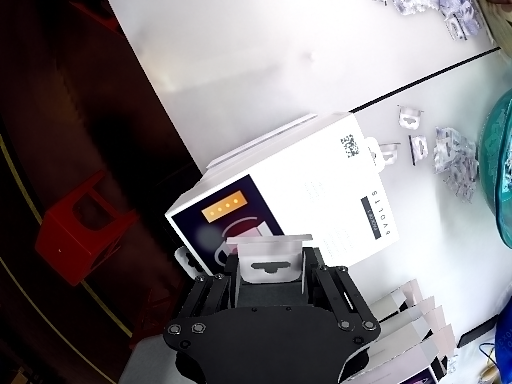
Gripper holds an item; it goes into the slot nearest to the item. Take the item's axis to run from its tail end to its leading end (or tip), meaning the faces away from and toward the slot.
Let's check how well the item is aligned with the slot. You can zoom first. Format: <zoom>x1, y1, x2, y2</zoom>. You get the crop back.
<zoom>190, 210, 320, 340</zoom>
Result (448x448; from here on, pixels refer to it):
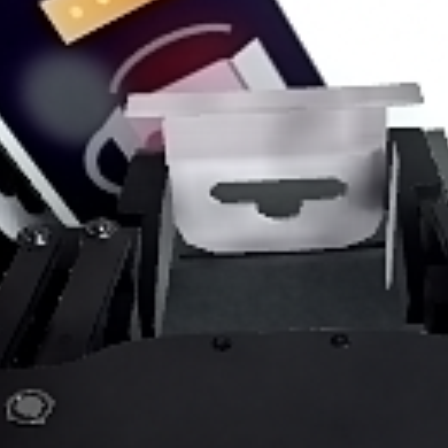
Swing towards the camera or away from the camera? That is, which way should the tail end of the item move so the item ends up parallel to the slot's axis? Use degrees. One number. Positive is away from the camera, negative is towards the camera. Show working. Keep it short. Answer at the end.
If it were straight, the item would be seen about 51° from end-on
It's seen about 53° from end-on
Its tail end leans 53 - 51 = 2° away from the camera, so its leading end points towards the camera
=> -2
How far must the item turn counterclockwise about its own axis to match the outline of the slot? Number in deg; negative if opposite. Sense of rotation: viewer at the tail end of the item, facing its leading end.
+1
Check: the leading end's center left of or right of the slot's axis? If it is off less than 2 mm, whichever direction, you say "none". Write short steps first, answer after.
Leading end at (280, 248), slot at (284, 252)
Gap along the axis ≈ 0.6 mm
Pushed straight in, it lands at (280, 251)
Its miss has a component of 3.8 px left
Scale that way ≈ 5.19 px/mm
Offset = 3.8 / 5.19 = 0.7 mm
=> none
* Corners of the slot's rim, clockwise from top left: (179, 254), (388, 241), (389, 247), (179, 260)
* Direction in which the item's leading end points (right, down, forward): [0.06, 0.95, 0.29]
